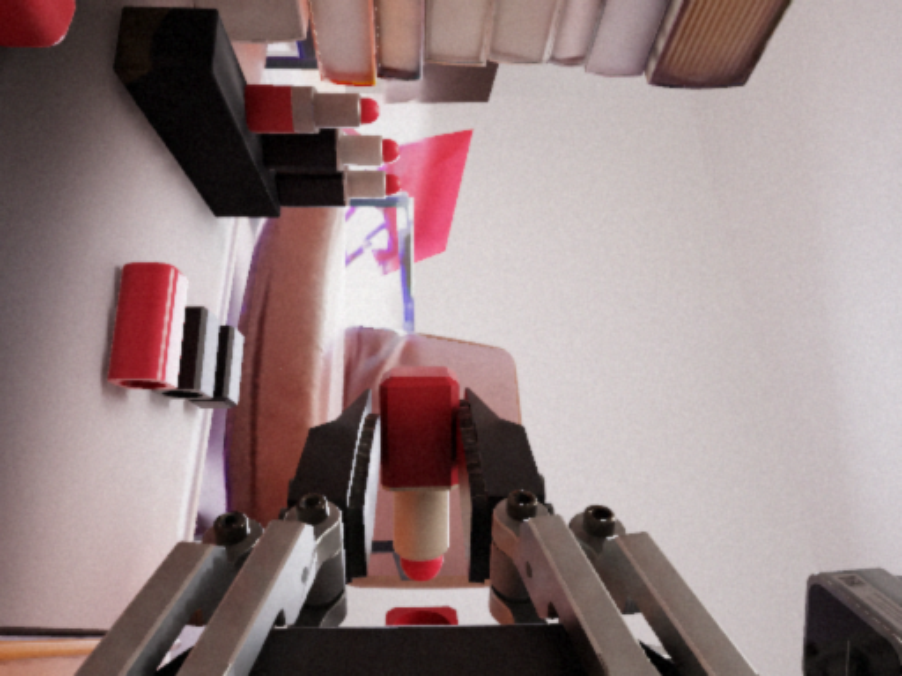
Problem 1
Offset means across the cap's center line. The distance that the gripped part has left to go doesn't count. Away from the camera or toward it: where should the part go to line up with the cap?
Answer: Toward it

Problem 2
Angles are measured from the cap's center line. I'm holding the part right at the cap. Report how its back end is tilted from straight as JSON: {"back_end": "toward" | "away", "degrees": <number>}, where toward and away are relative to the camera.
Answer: {"back_end": "away", "degrees": 2}
